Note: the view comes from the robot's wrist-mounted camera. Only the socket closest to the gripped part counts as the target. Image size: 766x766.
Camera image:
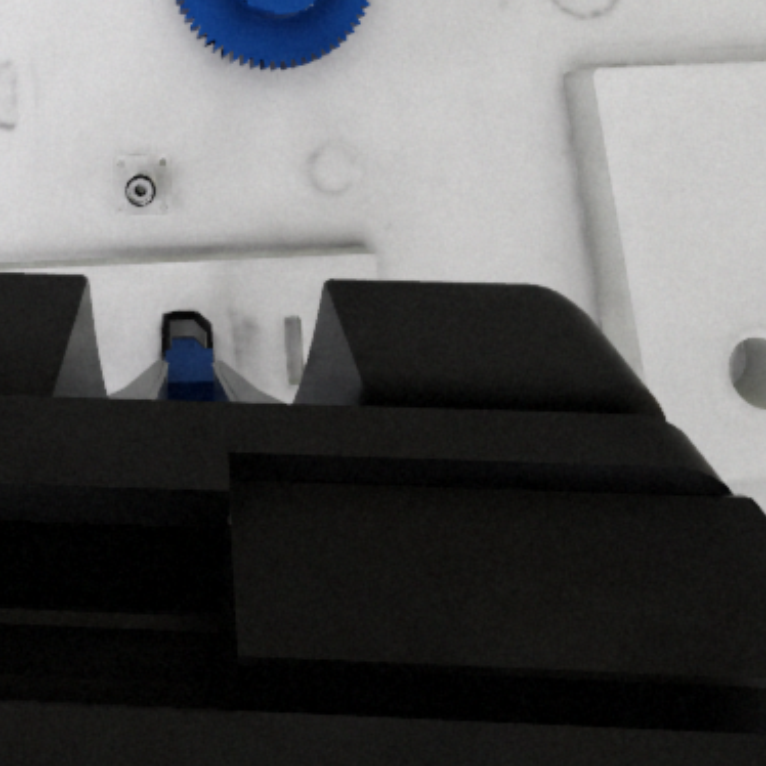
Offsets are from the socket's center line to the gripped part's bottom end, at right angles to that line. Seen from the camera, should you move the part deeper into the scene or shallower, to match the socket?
Shallower
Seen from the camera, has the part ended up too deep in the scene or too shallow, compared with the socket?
Too deep
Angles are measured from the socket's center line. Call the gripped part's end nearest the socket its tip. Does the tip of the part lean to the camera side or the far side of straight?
It leans to the camera side, by 6°.
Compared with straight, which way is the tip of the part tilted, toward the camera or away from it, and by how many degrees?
Toward the camera, 6°
